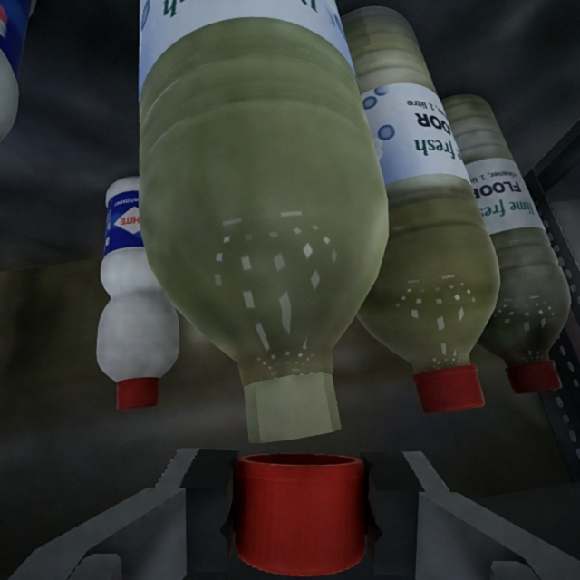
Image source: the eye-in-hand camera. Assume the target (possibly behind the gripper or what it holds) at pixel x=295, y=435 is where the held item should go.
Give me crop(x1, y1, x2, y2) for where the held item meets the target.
crop(200, 360, 420, 580)
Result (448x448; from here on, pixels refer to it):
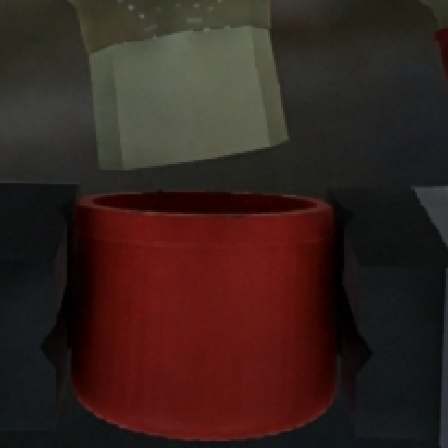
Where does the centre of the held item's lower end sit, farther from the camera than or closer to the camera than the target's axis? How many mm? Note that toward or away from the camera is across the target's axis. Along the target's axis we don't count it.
Unclear from this view: probably between 15.0 mm closer and 3.0 mm farther. A closer look or another angle would help.
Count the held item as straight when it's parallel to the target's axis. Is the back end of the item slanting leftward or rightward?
It slants leftward.
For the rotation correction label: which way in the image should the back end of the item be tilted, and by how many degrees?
Right, 8.7°
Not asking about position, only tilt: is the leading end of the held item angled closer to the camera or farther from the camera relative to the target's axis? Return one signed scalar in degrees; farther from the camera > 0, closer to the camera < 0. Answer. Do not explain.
+1.1
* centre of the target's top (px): [193, 154]
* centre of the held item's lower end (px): [203, 201]
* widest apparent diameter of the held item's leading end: 262 px
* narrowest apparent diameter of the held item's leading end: 26 px
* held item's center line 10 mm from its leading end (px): [203, 297]
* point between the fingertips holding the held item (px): [202, 232]
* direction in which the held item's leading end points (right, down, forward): [0.01, -0.93, 0.36]
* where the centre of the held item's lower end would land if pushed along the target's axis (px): [197, 158]
